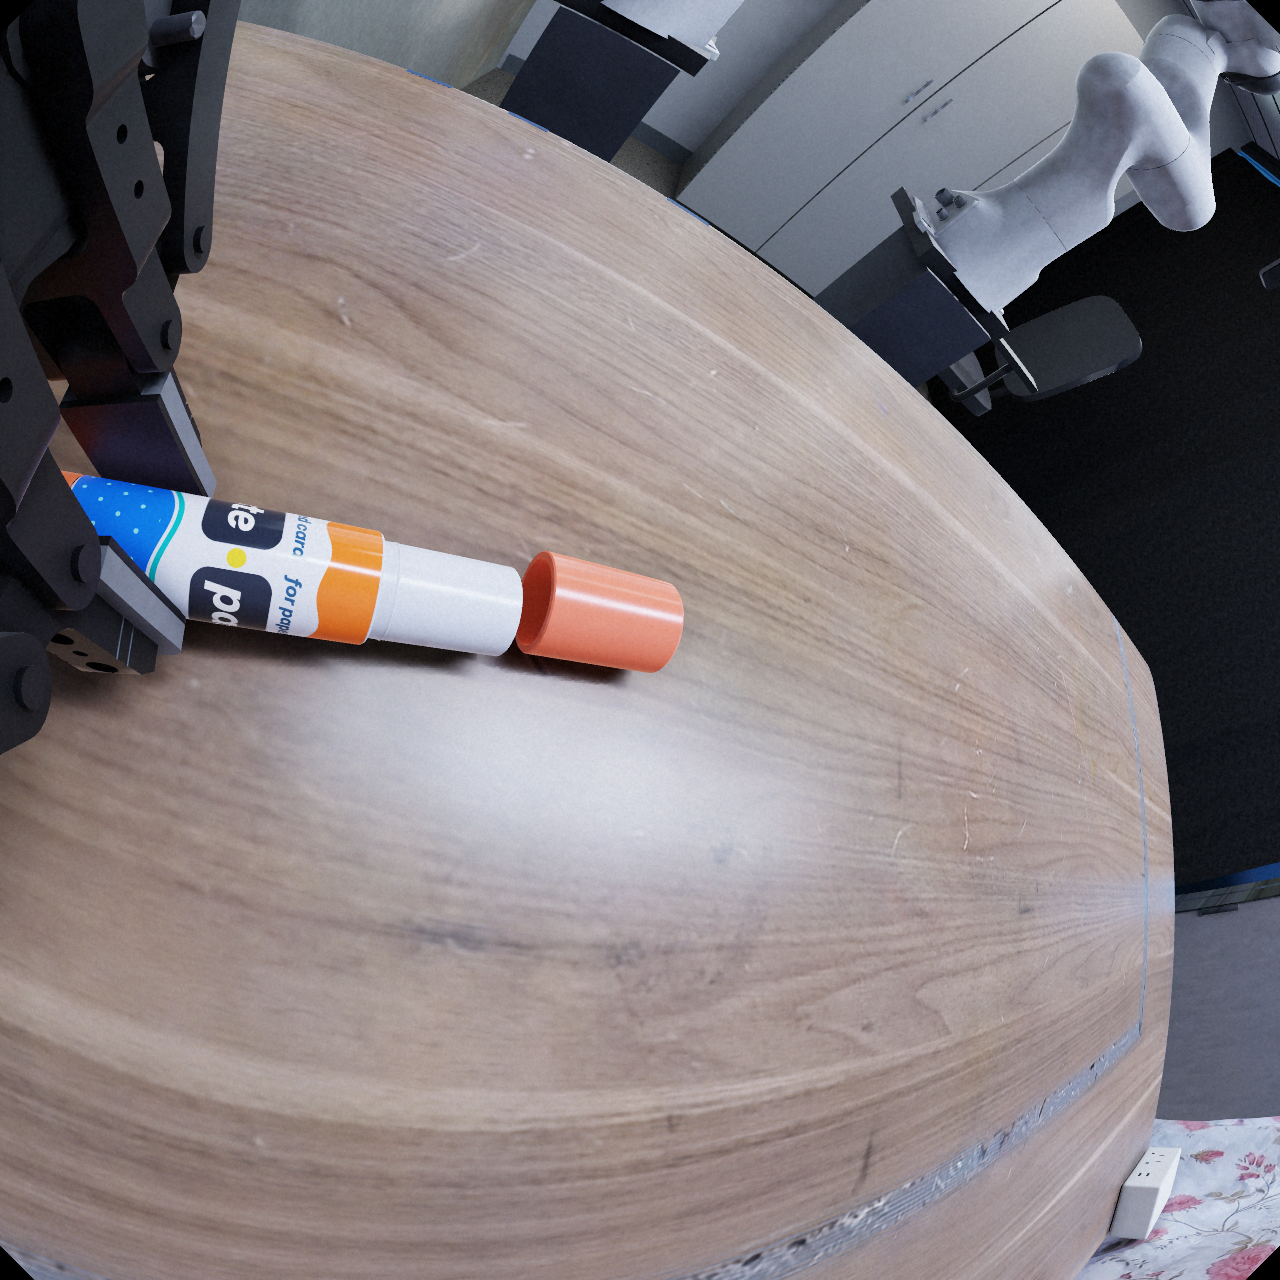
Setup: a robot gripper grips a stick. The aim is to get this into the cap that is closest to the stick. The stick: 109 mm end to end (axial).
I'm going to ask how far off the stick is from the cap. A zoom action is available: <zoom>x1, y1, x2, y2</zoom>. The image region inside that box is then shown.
<zoom>120, 340, 610, 830</zoom>
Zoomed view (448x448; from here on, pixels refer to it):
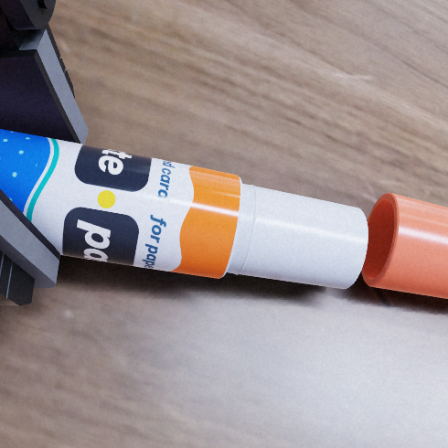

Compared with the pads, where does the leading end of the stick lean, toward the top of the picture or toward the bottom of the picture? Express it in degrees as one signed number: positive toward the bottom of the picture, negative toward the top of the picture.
0

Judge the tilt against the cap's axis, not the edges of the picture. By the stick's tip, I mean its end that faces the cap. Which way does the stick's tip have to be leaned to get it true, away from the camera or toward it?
Toward

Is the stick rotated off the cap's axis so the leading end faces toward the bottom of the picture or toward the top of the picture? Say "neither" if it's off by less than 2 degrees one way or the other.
neither

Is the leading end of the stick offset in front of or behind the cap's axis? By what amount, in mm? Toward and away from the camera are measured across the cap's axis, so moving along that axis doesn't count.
3.1 mm in front

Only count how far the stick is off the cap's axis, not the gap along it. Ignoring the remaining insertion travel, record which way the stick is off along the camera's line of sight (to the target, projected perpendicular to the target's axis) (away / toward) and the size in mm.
Toward, 3.1 mm

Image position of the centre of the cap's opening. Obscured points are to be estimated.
(377,239)

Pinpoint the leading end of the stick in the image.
(350,248)

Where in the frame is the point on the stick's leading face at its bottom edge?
(342,288)

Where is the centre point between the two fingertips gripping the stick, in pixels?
(22,193)

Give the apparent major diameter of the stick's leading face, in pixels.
82

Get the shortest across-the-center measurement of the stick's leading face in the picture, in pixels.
32

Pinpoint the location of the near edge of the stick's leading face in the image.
(367,252)

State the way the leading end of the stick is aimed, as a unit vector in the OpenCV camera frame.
[0.79, 0.14, 0.60]

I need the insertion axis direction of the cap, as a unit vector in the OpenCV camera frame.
[0.84, 0.16, 0.51]

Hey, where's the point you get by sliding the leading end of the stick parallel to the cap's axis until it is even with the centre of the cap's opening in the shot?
(378,253)

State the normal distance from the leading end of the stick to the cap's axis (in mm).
4.8
